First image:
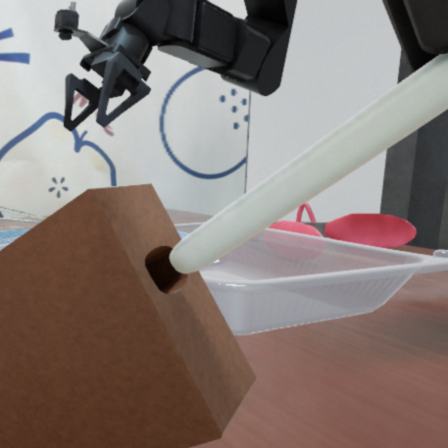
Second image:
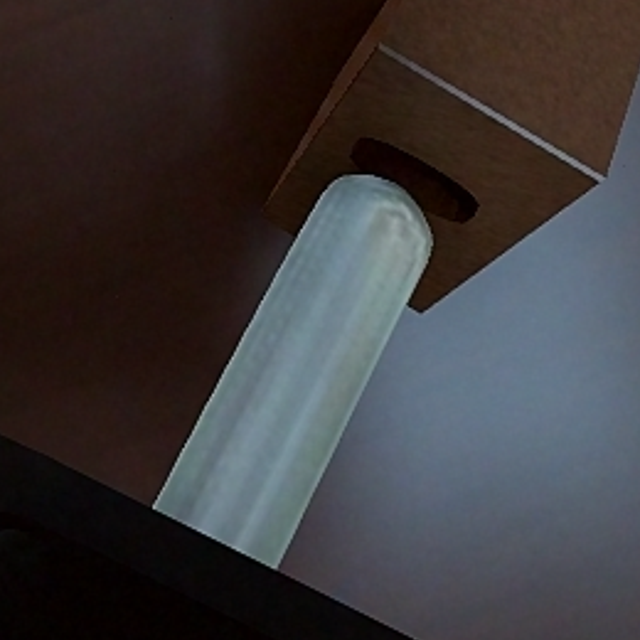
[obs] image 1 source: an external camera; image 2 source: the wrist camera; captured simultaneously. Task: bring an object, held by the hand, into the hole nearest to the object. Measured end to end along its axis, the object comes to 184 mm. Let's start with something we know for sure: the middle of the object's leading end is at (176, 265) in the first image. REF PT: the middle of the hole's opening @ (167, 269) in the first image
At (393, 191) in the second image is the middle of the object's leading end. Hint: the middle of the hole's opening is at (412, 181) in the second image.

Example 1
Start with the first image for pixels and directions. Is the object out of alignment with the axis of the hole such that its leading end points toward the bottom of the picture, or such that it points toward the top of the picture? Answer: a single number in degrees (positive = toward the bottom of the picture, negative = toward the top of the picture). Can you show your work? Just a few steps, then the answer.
Leading end at (176, 265)
50 mm back along its center line: (394, 113)
If it were straight, that would be at (413, 140)
The difference has a component of 32.5 px toward the top of the picture
At about 5.71 px/mm, that's 32.5 / 5.71 = 5.7 mm
Its back end leans asin(5.7 / 50) = 7° that way, so its leading end points toward the bottom of the picture
Answer: 7
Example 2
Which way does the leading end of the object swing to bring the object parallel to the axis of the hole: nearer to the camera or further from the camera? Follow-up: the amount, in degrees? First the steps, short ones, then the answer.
If it were straight, the object would be seen about 68° from end-on
It's seen about 65° from end-on
Its back end leans 68 - 65 = 3° nearer to the camera, so its leading end points further from the camera
Answer: 3° nearer
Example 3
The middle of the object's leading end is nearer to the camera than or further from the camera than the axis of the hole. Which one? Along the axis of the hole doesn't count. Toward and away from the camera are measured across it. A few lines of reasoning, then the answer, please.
The first image: leading end at (176, 265), hole at (167, 269)
The second image: leading end at (393, 191), hole at (412, 181)
Let g be the gap along the axis, d the offset away from the first image's camera, and s the offset downward in the first image
s ≈ 0.2 mm
In the first image it looks 2.2 mm out along the axis: 0.92 g + 0.39 d = 2.2
In the second image it looks -1.9 mm across the axis (right is positive): 0.99 d - 0.17 s = -1.9
Solving: g = 3.2 mm, d = -1.9 mm
Answer: nearer
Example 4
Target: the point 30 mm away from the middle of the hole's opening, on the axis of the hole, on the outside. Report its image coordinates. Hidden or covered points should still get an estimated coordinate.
(289, 204)
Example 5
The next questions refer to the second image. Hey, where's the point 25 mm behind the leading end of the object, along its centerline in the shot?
(322, 325)
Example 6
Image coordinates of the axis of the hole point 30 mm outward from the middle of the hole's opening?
(331, 357)
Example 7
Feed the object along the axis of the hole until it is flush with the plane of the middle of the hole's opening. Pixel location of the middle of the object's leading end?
(401, 174)
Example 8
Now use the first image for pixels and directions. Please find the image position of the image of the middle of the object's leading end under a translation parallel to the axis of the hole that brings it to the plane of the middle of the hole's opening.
(165, 271)
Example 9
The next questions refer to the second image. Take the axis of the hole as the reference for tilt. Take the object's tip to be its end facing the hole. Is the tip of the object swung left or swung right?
It's swung right.
